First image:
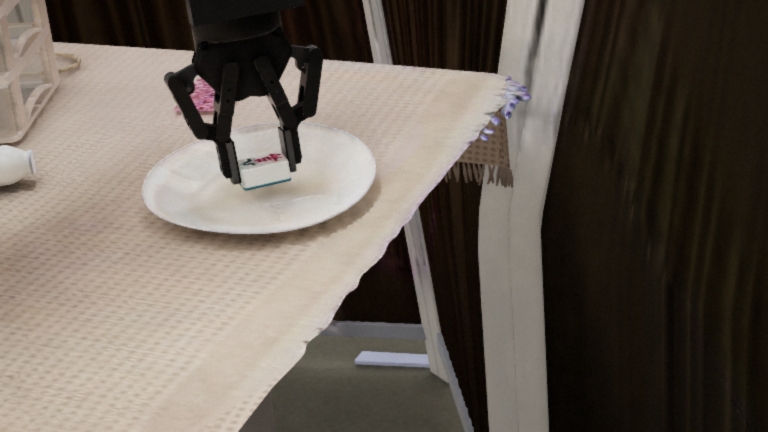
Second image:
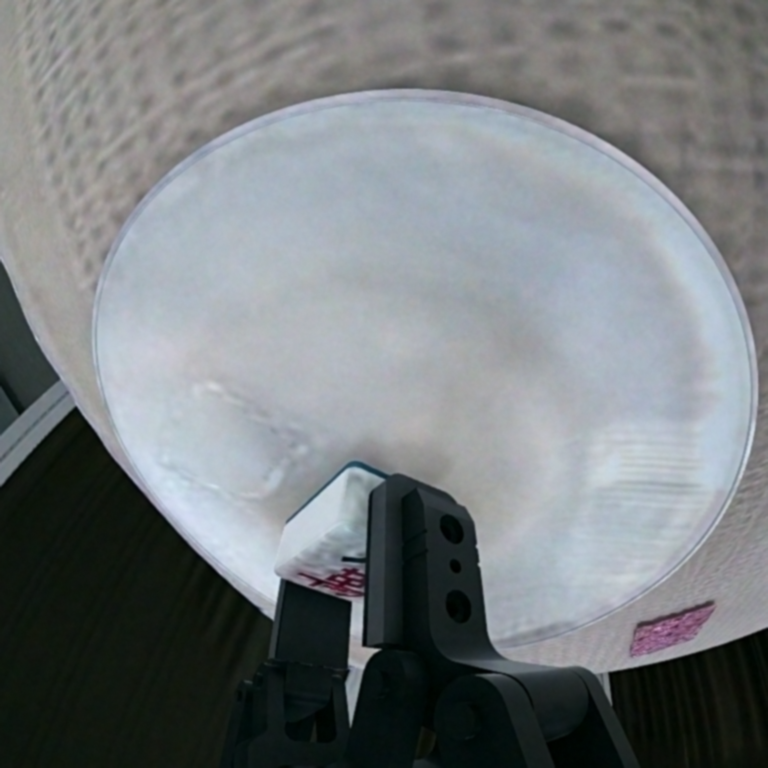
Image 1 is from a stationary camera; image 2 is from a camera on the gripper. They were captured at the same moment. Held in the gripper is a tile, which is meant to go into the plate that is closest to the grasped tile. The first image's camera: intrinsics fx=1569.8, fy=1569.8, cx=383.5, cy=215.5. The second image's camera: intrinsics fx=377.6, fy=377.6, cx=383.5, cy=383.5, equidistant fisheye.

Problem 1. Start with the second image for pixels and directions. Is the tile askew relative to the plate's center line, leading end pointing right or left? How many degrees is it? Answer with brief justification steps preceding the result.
Leading end at (364, 515)
10 mm back along its center line: (361, 545)
If it were straight, that would be at (356, 544)
The difference has a component of 4.7 px right
At about 3.72 px/mm, that's 4.7 / 3.72 = 1.3 mm
Its rear end leans asin(1.3 / 10) = 7° that way, so its leading end points left
So: 7° left

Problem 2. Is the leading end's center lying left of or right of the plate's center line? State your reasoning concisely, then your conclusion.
Leading end at (364, 515), plate at (373, 499)
Gap along the axis ≈ 5.3 mm
Pushed straight in, it lands at (368, 501)
Its miss has a component of 4.7 px left
Scale that way ≈ 3.42 px/mm
Offset = 4.7 / 3.42 = 1.4 mm
So: left

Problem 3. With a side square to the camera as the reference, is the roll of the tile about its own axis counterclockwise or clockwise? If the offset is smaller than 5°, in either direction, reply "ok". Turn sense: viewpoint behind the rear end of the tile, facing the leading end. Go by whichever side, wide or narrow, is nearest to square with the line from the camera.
clockwise

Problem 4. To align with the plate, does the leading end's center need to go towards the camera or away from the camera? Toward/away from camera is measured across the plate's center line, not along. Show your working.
The second image: leading end at (364, 515), plate at (373, 499)
The first image: leading end at (264, 181), plate at (262, 186)
Let g be the gap along the axis, d the offset away from the second image's camera, and s the offset to the right in the second image
s ≈ -1.4 mm
In the second image it looks 5.0 mm out along the axis: 0.81 g + 0.59 d = 5.0
In the first image it looks 1.9 mm across the axis (right is positive): 0.82 d - 0.57 s = 1.9
Solving: g = 5.2 mm, d = 1.3 mm
So: towards
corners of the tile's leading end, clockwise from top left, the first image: (236, 181), (283, 170), (292, 180), (244, 191)
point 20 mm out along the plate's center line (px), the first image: (260, 165)
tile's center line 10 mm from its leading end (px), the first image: (262, 170)
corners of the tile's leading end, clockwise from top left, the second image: (283, 521), (354, 454), (458, 504), (371, 556)
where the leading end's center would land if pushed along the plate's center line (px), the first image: (264, 186)
